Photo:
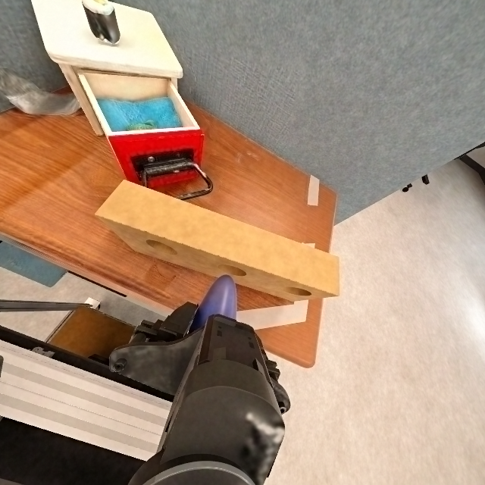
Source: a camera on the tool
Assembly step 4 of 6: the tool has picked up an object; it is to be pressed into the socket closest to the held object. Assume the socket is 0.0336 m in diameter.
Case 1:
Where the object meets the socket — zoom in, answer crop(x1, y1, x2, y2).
crop(170, 230, 280, 340)
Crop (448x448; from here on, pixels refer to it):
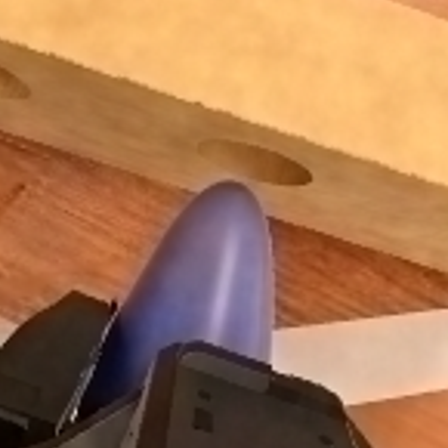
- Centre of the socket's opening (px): (253, 164)
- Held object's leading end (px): (236, 182)
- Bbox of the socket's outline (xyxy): [195, 139, 312, 186]
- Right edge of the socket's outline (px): (312, 181)
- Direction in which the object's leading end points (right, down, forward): [0.23, -0.85, 0.47]
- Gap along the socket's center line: 9.2 mm
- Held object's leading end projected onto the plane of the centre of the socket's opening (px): (247, 148)
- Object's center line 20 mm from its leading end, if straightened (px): (212, 261)

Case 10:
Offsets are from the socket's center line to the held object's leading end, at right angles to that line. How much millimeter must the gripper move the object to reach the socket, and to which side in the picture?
2.9 mm to the right

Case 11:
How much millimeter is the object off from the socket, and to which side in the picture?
2.9 mm to the left

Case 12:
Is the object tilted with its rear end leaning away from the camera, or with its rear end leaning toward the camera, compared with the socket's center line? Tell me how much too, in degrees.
1.7 degrees toward

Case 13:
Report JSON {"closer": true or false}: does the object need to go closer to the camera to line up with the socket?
{"closer": false}

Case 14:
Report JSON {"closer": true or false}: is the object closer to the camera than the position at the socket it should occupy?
{"closer": true}
